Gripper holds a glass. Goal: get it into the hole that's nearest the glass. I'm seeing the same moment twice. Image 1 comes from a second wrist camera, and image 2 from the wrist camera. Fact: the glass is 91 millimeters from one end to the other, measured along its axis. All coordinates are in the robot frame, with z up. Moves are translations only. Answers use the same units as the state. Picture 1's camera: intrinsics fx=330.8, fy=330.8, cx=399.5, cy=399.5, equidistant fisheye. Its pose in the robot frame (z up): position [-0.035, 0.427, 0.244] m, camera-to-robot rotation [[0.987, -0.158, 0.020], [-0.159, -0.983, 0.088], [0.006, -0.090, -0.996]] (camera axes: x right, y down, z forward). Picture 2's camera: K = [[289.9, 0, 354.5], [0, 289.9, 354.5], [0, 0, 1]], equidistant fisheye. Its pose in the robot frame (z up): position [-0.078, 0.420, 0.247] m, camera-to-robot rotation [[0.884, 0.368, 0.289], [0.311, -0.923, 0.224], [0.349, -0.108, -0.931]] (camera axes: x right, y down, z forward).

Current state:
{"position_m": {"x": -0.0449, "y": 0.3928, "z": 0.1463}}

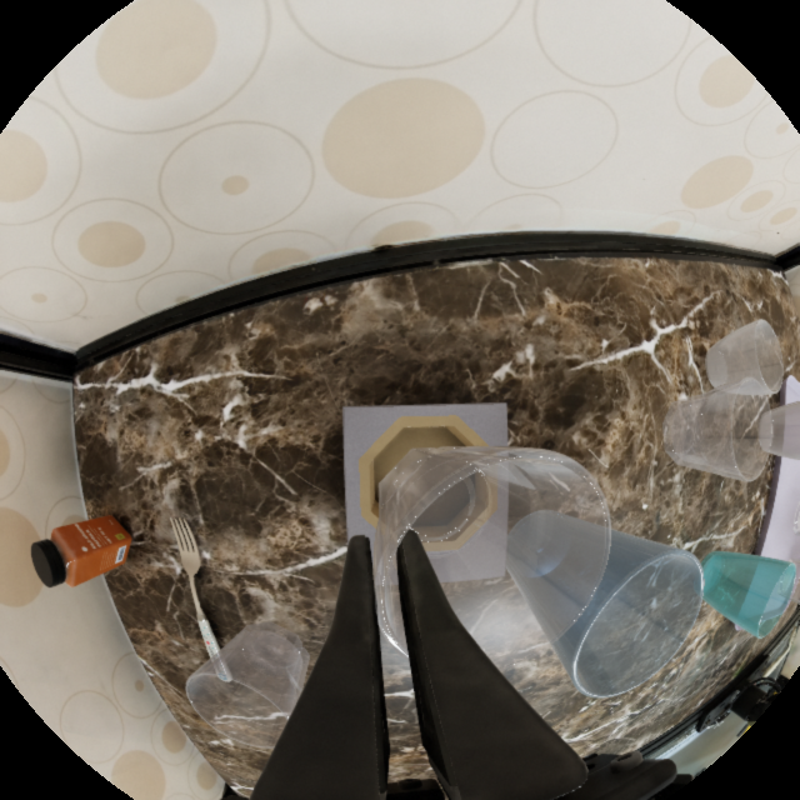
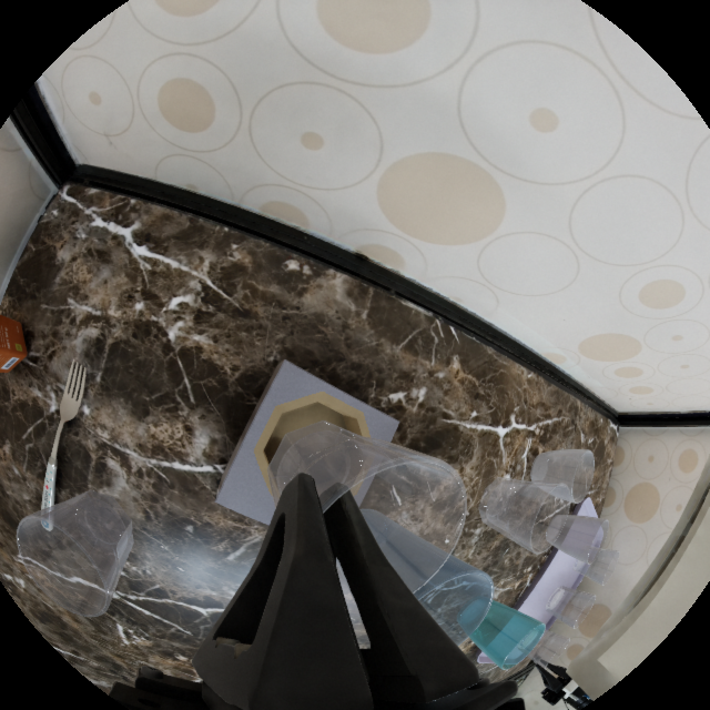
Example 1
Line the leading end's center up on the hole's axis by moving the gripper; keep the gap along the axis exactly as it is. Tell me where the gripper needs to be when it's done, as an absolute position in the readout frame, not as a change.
{"x": -0.0457, "y": 0.4011, "z": 0.1463}
